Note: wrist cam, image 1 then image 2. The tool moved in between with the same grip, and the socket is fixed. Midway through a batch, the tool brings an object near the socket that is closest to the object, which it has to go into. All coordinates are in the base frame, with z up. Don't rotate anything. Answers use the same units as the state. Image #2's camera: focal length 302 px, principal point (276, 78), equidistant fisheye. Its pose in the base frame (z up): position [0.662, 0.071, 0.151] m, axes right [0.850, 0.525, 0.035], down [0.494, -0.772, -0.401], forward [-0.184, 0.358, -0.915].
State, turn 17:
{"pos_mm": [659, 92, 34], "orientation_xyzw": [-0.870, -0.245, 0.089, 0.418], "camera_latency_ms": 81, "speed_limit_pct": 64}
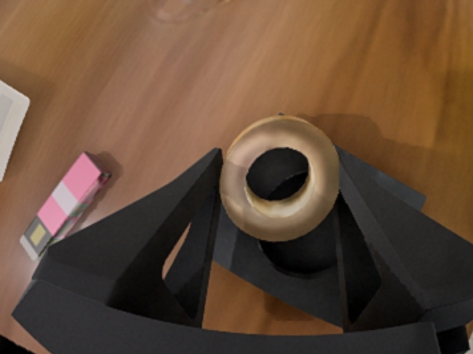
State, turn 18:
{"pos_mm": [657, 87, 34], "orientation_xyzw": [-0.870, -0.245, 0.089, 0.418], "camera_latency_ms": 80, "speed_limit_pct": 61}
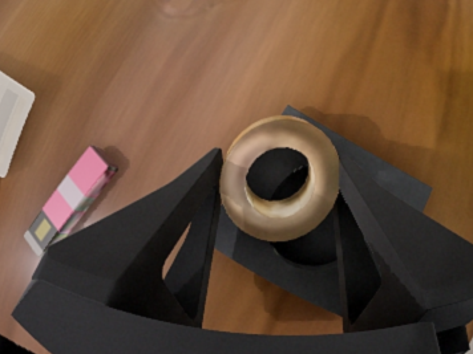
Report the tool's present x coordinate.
657 mm
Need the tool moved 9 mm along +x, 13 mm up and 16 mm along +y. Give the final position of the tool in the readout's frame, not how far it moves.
[666, 103, 47]
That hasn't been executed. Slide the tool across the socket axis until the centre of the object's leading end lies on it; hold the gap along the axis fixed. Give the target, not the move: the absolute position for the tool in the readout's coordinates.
[684, 82, 34]
